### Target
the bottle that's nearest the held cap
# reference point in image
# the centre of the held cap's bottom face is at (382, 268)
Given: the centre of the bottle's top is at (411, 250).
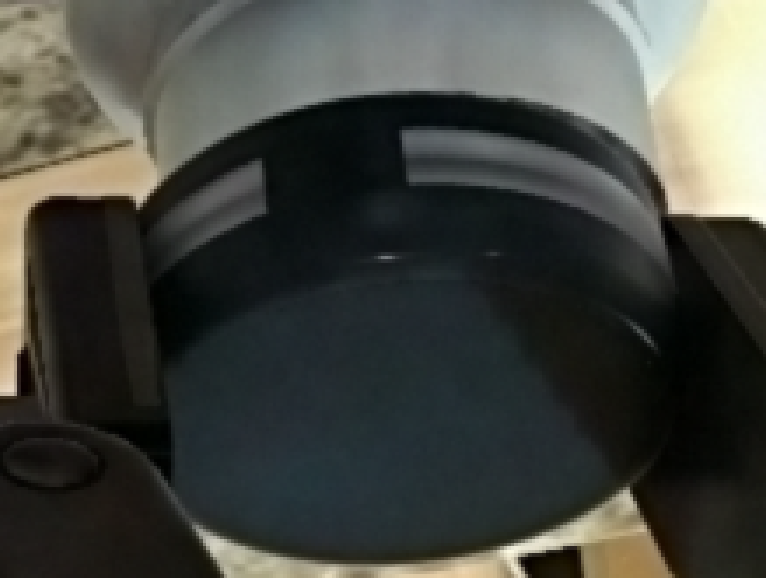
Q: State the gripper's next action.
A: Tilt the held cap's rear end 2° to the far side, pivoting on its leading end. Move the held cap 0.22 cm right. Then slide it straight on.
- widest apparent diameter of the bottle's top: 514 px
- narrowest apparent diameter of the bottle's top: 287 px
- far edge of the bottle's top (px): (424, 384)
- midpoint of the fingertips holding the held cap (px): (379, 321)
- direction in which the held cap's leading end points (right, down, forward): [0.01, -0.78, 0.63]
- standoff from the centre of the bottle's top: 0.16 cm
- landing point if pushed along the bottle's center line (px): (380, 250)
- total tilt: 3°
